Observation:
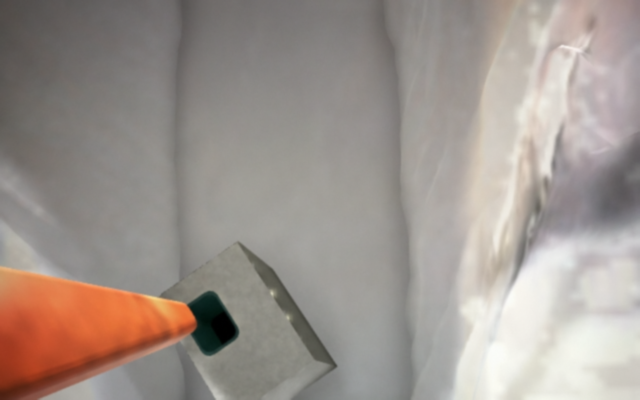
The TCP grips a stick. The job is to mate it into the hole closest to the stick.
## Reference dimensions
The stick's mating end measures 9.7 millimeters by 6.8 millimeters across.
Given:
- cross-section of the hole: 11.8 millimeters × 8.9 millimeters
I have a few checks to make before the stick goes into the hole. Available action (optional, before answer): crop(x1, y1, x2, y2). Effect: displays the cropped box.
crop(120, 220, 300, 400)
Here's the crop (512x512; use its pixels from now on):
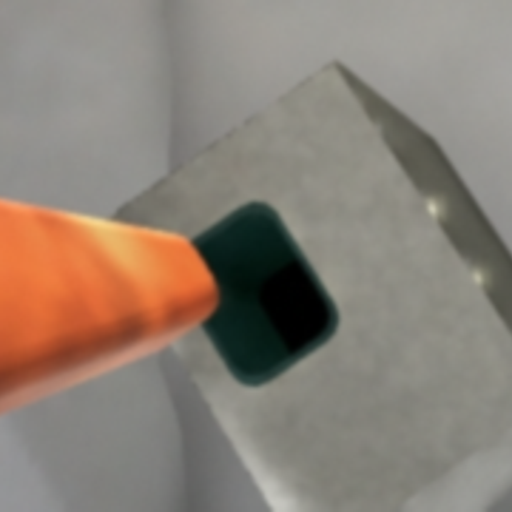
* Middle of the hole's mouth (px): [254, 293]
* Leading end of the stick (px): [170, 292]
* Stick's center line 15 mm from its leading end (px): [98, 297]
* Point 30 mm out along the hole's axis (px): [144, 258]
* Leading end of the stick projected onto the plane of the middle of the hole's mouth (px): [283, 323]
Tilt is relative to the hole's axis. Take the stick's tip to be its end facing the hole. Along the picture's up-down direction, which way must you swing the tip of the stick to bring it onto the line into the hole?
Downward
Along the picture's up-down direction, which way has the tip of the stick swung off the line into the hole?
Upward
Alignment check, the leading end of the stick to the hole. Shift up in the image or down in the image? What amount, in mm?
2.5 mm up
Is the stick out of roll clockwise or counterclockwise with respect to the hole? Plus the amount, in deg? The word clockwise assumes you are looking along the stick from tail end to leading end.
1° clockwise
